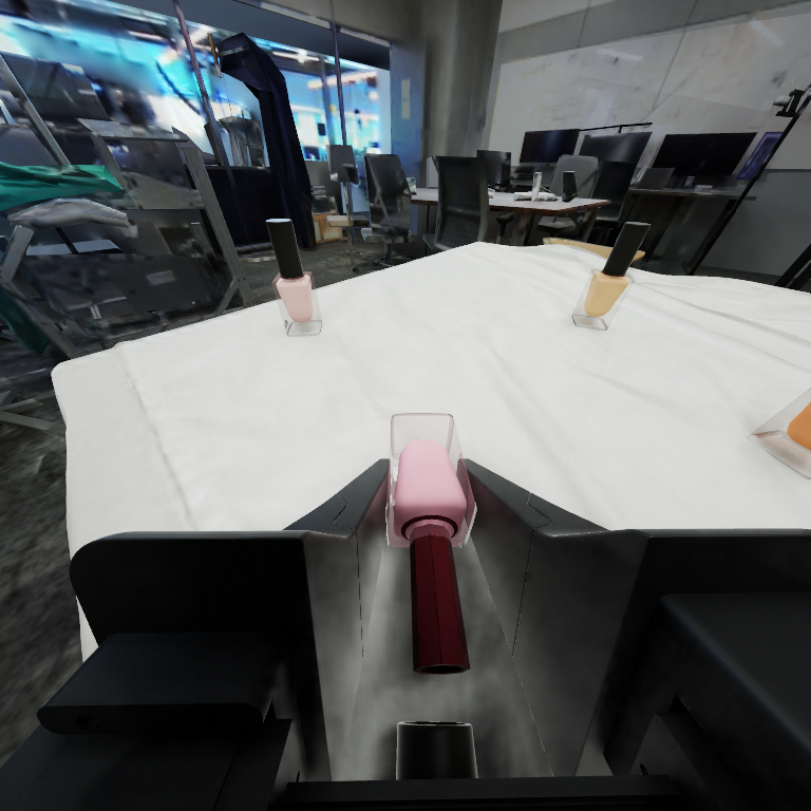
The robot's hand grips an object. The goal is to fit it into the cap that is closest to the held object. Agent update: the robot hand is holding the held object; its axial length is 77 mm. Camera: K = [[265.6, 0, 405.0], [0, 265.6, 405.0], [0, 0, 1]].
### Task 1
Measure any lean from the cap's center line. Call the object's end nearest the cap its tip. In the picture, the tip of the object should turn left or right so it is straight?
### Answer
left
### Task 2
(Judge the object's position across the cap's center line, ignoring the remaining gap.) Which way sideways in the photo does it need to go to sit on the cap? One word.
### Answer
left
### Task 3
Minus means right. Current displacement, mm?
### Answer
-2 mm
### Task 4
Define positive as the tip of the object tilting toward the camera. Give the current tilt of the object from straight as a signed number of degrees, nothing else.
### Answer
4
